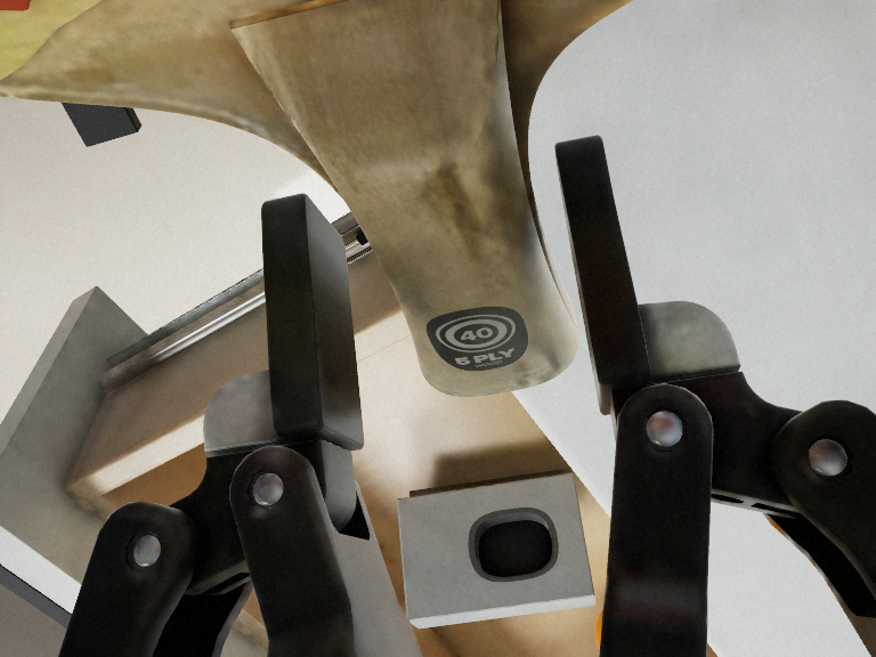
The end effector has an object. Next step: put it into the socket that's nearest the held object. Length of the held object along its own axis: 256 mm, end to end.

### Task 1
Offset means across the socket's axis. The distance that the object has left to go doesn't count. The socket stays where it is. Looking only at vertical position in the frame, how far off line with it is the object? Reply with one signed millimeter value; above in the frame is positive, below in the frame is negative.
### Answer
-15.9 mm
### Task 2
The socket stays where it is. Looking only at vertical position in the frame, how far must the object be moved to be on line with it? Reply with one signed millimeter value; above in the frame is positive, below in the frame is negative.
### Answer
+15.9 mm
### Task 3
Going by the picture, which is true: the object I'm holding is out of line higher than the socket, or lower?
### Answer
lower
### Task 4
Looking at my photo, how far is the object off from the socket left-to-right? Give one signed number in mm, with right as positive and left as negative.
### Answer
+23.1 mm
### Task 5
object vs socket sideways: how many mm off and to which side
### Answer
23.1 mm, right
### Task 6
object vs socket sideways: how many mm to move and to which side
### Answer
23.1 mm, left
